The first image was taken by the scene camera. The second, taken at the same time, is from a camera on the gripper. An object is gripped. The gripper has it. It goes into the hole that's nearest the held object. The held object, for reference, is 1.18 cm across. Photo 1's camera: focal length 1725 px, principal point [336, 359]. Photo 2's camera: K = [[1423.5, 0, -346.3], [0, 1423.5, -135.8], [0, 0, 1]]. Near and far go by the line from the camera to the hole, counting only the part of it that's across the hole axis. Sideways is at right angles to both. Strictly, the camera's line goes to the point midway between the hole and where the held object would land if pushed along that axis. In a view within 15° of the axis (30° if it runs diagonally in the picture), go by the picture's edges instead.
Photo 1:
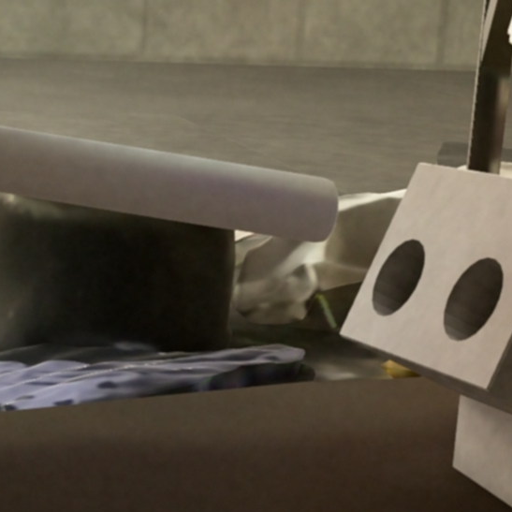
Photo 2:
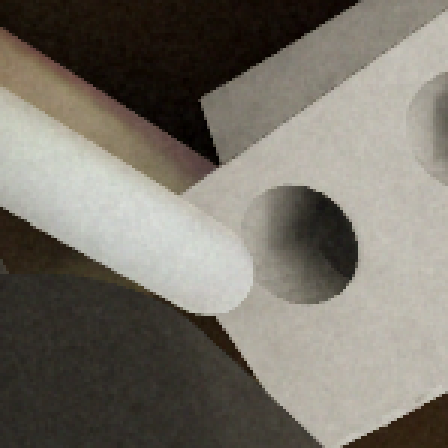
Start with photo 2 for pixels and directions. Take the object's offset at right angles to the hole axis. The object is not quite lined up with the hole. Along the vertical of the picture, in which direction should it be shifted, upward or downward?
Upward
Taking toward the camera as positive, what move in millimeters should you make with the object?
-1.7 mm
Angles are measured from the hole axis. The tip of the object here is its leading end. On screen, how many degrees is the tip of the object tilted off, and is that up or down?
19°, down
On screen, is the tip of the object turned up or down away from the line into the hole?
down
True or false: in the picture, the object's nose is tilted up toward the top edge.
False
